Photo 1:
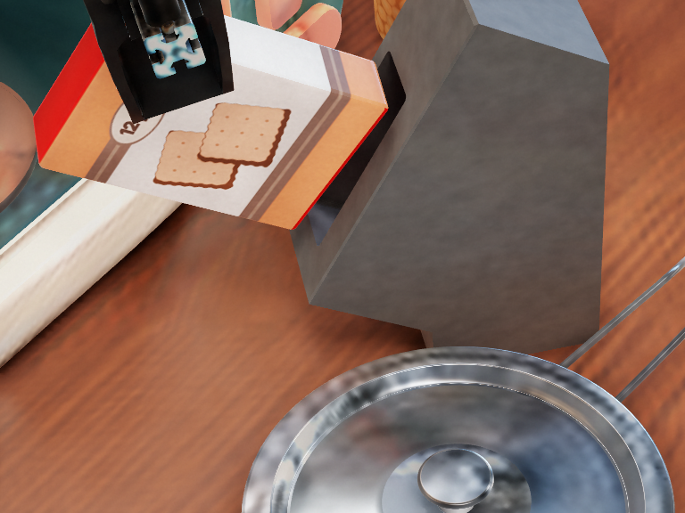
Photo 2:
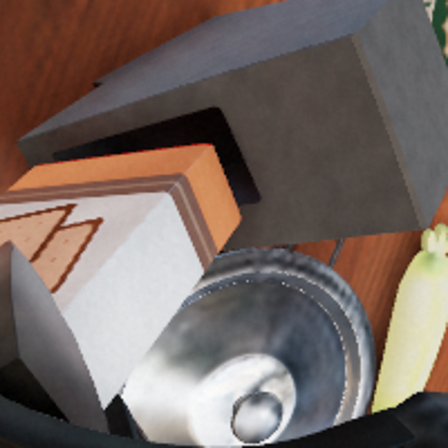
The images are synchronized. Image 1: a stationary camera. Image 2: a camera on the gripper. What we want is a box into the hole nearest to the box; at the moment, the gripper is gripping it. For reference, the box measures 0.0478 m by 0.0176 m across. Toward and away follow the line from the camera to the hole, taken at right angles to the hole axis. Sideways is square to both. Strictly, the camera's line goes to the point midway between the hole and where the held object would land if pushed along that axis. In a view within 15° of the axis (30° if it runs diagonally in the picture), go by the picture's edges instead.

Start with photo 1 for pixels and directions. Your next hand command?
Swing the box's tail end 5° away from the camera, pivoting on its leading end. Roll it 7° counterclockwise, as seen from its tail end. Then guide it straight in.
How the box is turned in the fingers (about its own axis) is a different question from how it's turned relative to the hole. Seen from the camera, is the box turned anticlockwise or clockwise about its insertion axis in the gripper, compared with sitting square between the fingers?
Clockwise
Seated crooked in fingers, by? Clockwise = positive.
+9°
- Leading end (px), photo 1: [335, 148]
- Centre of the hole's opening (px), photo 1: [352, 149]
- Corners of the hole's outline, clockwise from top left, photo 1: [389, 48], [407, 98], [317, 248], [303, 197]
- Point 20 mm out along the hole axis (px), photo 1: [283, 131]
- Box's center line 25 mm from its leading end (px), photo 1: [251, 124]
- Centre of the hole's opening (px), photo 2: [146, 175]
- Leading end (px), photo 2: [132, 188]
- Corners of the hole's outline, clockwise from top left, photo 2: [50, 153], [219, 104], [263, 202], [90, 228]
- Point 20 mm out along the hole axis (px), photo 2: [88, 224]
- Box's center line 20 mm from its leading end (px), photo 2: [78, 245]
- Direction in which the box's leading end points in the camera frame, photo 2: [0.52, -0.57, 0.64]
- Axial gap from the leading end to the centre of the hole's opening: 4.8 mm
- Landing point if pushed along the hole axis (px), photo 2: [145, 177]
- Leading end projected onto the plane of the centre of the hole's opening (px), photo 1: [352, 152]
